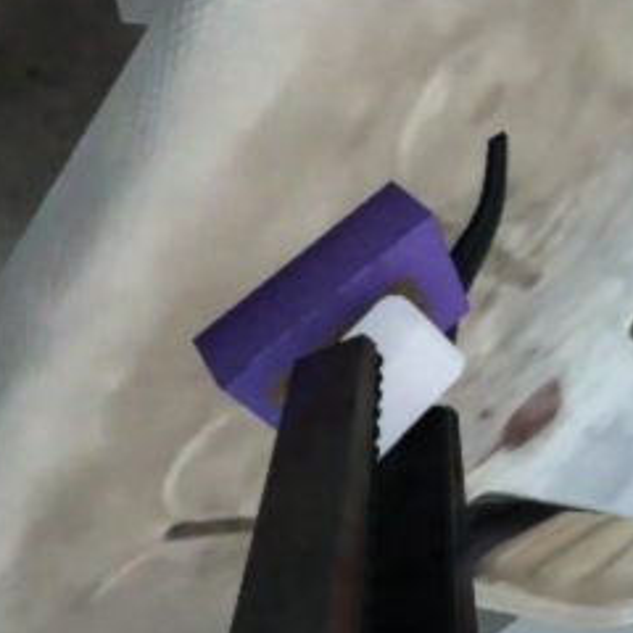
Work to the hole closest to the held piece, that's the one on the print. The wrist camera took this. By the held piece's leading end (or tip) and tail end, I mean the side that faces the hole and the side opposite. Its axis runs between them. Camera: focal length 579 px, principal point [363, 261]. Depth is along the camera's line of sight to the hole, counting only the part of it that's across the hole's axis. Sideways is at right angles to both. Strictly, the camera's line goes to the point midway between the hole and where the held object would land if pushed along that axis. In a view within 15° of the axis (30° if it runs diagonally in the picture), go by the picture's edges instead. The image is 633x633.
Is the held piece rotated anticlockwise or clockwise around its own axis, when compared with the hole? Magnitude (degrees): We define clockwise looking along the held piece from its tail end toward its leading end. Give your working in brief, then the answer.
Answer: Across its leading end, its midline runs from [311, 421] to [416, 313]
Matched to the hole, that would run from [304, 415] to [421, 319]
So it's rolled about 9° anticlockwise
Answer: 9° anticlockwise

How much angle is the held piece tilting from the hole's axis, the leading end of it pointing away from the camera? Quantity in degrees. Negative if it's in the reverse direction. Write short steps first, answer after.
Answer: If it were straight, the held piece would be seen about 58° from end-on
It's seen about 42° from end-on
Its tail end leans 58 - 42 = 16° nearer to the camera, so its leading end points further from the camera
Answer: 16

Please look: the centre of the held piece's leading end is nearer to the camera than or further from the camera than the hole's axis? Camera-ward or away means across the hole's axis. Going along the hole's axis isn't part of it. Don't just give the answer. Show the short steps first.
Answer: Leading end at [363, 367], hole at [357, 358]
Gap along the axis ≈ 5.9 mm
Pushed straight in, it lands at [351, 352]
Its miss has a component of 8.0 px nearer to the camera
Scale that way ≈ 2.1 px/mm
Offset = 8.0 / 2.1 = 3.8 mm
Answer: Nearer

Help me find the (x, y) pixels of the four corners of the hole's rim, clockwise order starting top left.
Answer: [275, 387], [401, 283], [428, 332], [318, 425]

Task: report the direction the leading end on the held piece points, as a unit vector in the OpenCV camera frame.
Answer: [-0.42, -0.38, 0.83]

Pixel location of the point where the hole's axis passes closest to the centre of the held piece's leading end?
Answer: [369, 372]
